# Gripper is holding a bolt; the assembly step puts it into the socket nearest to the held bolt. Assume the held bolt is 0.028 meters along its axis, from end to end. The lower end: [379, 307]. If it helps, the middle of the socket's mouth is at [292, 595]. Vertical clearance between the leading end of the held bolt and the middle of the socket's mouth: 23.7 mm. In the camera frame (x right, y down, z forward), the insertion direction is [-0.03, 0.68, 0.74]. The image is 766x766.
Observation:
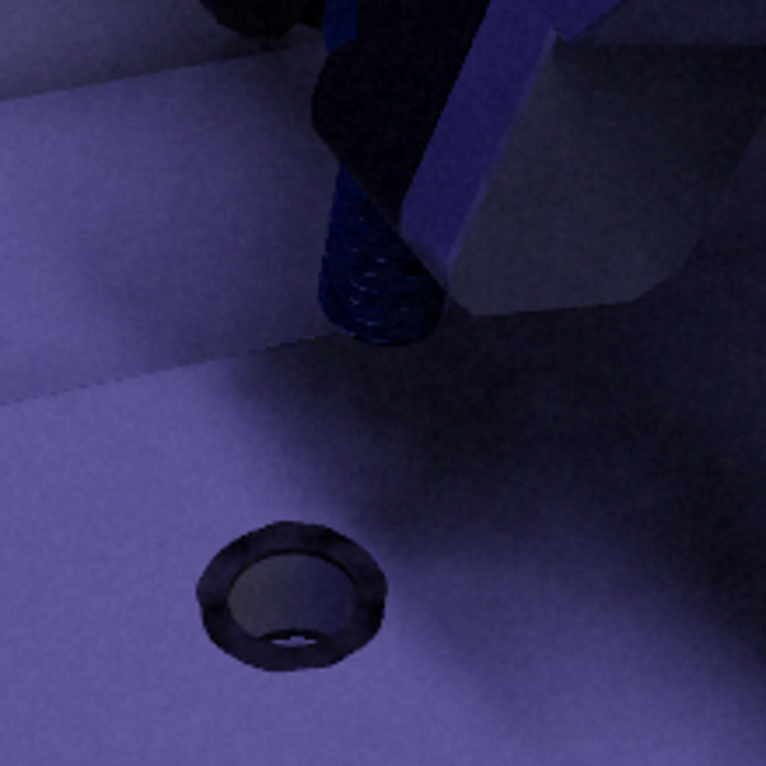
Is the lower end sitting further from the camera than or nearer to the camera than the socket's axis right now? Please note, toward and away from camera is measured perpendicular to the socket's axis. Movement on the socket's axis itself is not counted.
Further

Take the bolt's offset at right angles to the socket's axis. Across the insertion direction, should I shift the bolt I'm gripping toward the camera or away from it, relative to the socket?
I should shift it toward the camera.

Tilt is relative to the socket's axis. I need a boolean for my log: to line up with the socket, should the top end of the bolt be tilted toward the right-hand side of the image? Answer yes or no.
no

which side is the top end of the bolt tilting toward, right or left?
right

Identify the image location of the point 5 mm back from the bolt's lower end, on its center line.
[390, 246]

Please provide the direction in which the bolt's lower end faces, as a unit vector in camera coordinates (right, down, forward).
[-0.17, 0.69, 0.70]

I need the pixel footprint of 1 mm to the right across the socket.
14.7

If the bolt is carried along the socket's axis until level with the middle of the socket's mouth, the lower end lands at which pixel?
[376, 557]

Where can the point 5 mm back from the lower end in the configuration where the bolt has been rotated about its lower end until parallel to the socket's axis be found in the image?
[379, 248]

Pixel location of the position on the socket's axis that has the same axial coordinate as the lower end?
[286, 346]
